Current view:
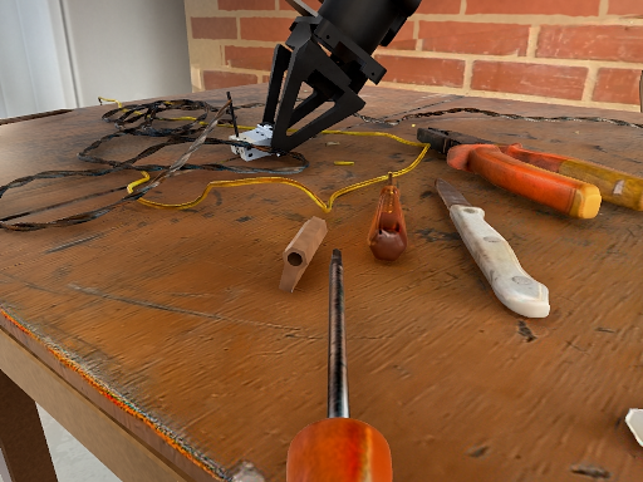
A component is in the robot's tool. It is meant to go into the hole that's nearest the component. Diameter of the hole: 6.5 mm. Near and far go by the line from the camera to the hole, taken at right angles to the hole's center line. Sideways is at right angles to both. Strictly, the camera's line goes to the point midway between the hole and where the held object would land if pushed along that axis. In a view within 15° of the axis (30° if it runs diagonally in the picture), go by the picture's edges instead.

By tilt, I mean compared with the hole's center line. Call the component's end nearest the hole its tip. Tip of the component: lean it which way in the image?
Right
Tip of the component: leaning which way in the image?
Left
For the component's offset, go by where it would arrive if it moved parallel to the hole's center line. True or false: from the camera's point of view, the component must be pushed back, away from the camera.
True
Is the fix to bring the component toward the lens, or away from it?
Away from the lens, 15 mm.
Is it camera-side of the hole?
Yes.
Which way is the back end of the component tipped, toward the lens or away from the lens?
Toward the lens
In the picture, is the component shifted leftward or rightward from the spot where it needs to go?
It's shifted rightward.
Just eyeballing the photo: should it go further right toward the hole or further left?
It should go further left.
